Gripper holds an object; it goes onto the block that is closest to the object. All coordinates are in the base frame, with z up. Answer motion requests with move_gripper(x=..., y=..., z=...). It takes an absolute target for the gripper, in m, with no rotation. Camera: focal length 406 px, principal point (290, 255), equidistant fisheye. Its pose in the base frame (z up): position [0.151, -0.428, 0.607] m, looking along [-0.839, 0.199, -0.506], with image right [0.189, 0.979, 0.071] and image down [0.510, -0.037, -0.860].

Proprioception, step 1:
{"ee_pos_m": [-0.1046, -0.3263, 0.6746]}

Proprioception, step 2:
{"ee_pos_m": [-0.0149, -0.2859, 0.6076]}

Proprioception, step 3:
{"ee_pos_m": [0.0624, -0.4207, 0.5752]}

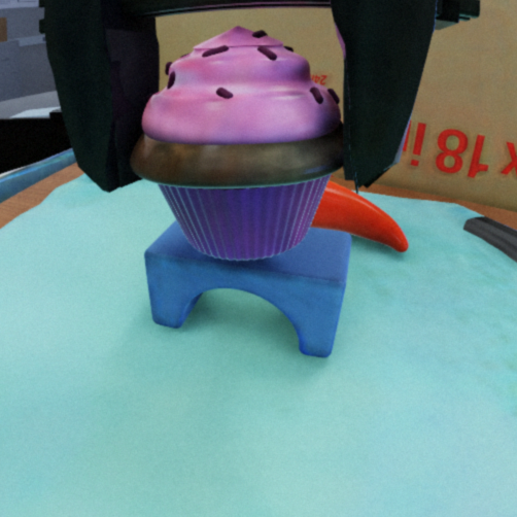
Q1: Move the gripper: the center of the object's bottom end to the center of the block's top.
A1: move_gripper(x=0.0481, y=-0.4172, z=0.5655)

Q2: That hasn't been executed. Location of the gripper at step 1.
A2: [-0.1046, -0.3263, 0.6746]

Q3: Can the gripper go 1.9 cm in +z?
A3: move_gripper(x=0.0624, y=-0.4207, z=0.5942)
